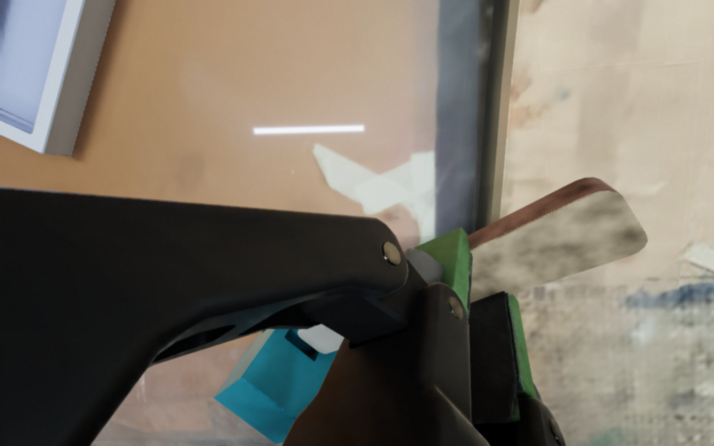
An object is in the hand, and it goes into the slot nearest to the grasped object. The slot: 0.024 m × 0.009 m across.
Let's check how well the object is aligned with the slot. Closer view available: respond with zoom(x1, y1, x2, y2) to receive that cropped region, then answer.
zoom(260, 290, 360, 390)
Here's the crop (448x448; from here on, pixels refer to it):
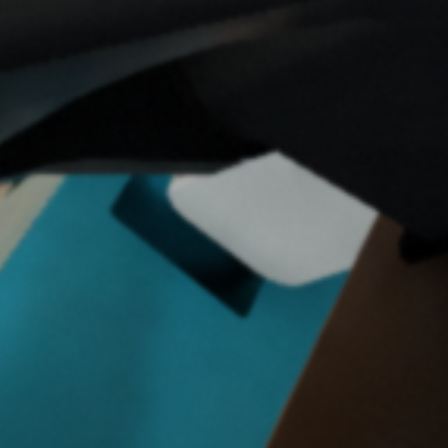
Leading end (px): (230, 217)
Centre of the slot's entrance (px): (193, 238)
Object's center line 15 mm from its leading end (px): (299, 189)
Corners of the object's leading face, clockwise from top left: (187, 147), (296, 232), (274, 288), (159, 201)
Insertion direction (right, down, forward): [-0.60, 0.59, 0.54]
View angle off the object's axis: 36 deg
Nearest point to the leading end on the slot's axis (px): (228, 214)
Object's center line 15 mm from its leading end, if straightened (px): (290, 177)
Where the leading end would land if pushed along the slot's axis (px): (194, 241)

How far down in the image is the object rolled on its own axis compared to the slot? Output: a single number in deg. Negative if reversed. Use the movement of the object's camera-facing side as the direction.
5

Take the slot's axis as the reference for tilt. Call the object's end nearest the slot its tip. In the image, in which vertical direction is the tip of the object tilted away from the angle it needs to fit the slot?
Up
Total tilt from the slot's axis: 7 deg
